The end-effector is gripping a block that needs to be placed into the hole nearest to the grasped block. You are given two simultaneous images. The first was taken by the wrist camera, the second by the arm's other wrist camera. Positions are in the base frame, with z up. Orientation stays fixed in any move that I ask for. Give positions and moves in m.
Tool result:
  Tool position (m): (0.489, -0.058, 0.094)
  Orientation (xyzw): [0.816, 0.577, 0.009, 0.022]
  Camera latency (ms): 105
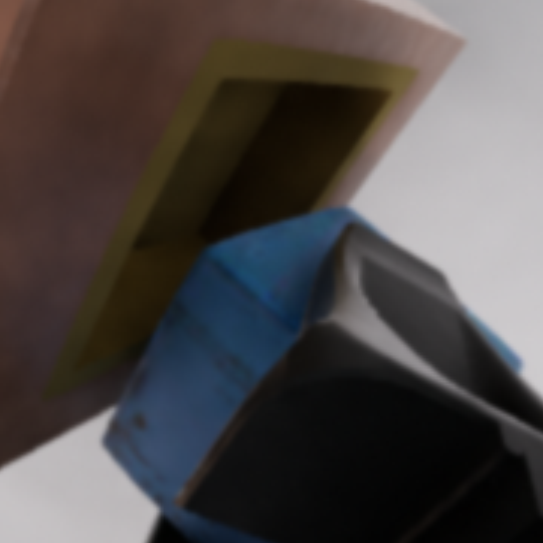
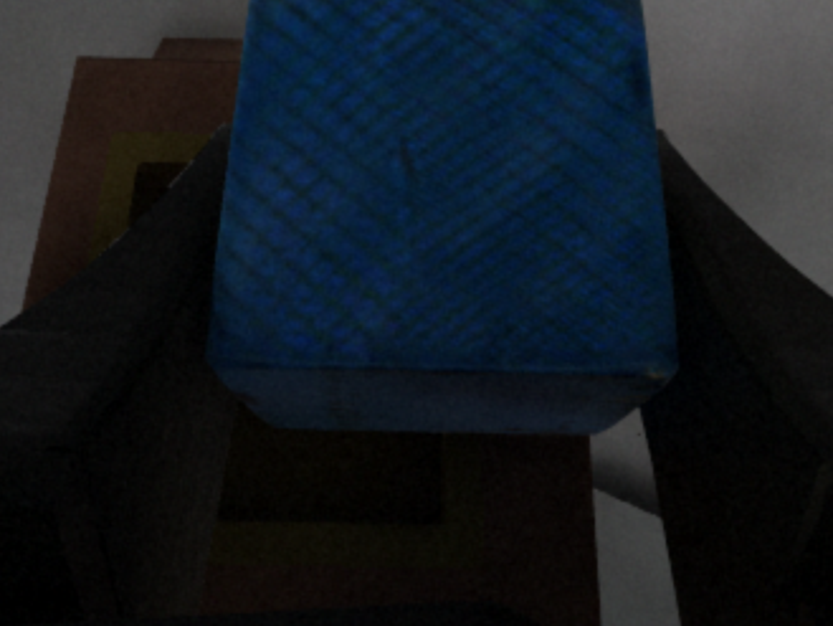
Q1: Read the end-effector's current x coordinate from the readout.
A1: 0.489
